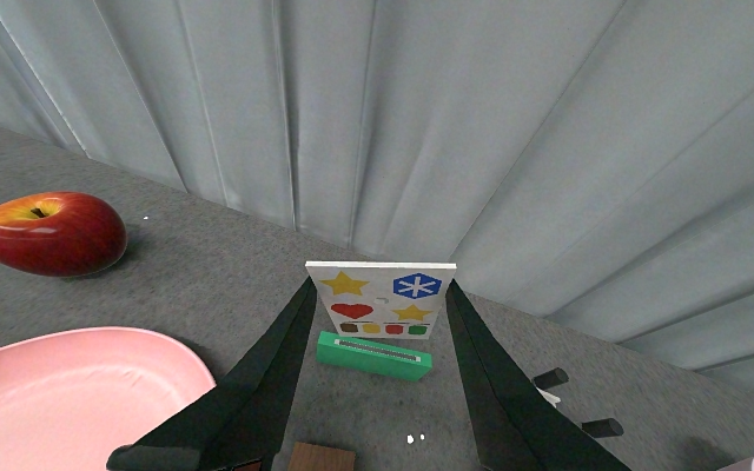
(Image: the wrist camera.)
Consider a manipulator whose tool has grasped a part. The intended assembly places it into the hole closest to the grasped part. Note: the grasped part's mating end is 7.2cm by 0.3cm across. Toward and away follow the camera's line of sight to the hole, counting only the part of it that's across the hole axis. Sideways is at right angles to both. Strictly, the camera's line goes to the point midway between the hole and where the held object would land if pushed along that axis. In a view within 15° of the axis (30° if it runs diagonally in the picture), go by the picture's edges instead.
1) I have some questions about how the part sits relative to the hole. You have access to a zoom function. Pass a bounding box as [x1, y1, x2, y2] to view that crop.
[330, 160, 560, 390]
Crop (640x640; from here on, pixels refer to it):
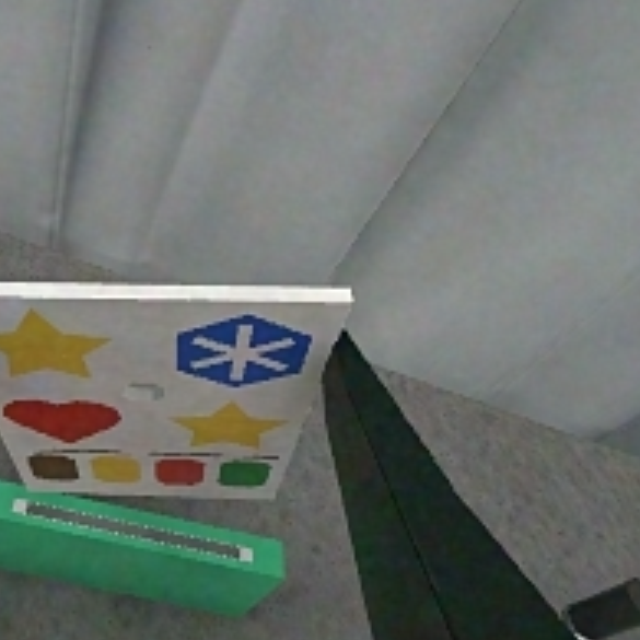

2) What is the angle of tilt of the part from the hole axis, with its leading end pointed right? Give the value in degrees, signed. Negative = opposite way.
10

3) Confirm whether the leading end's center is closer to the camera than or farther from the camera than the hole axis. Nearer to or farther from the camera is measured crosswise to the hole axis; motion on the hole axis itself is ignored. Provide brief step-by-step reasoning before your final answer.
Leading end at (149, 490), hole at (134, 530)
Gap along the axis ≈ 32.7 mm
Pushed straight in, it lands at (126, 531)
Its miss has a component of 5.3 px closer to the camera
Scale that way ≈ 3.04 px/mm
Offset = 5.3 / 3.04 = 1.7 mm
Final answer: Closer

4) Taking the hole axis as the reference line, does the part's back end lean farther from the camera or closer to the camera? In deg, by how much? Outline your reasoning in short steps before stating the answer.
Leading end at (149, 490)
50 mm back along its center line: (145, 420)
If it were straight, that would be at (197, 405)
The difference has a component of 36.6 px closer to the camera
At about 3.64 px/mm, that's 36.6 / 3.64 = 10.1 mm
Its back end leans asin(10.1 / 50) = 12° that way, so its leading end points farther from the camera
Final answer: Closer, 12°

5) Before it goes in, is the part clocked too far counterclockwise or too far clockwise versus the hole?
counterclockwise

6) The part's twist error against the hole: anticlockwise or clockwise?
The twist error is anticlockwise.

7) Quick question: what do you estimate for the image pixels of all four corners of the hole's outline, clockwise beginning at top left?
(27, 501), (240, 547), (240, 559), (25, 513)

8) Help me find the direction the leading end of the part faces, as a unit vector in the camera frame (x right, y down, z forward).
[0.04, 0.66, 0.75]
